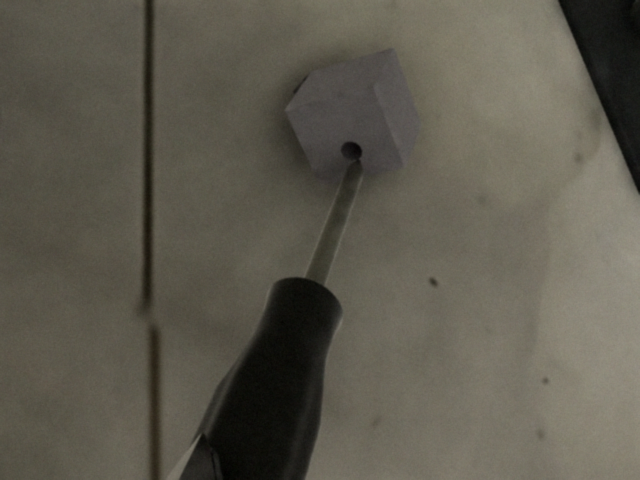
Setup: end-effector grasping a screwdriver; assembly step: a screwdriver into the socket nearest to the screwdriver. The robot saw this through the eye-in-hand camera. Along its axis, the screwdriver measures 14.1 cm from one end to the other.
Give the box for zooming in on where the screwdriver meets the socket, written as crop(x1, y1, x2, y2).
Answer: crop(290, 120, 400, 230)
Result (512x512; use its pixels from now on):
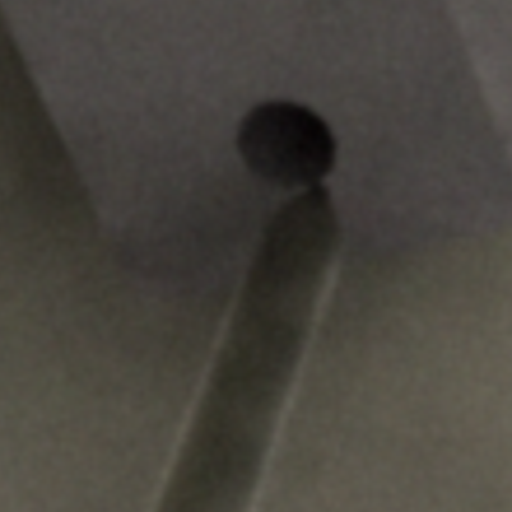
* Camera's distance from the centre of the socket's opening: 19.7 cm
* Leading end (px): [319, 191]

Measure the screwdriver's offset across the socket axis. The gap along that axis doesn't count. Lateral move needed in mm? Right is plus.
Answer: -3 mm

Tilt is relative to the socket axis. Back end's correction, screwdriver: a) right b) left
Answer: b

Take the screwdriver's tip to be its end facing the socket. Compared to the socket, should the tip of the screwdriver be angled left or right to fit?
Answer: Right.
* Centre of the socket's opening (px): [286, 145]
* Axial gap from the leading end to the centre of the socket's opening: 3 mm
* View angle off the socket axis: 34°
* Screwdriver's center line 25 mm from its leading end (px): [237, 414]
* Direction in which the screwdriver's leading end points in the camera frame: [0.23, -0.58, 0.78]

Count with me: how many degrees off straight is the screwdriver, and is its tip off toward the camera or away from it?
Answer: 4 degrees, away from the camera.
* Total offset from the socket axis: 3 mm
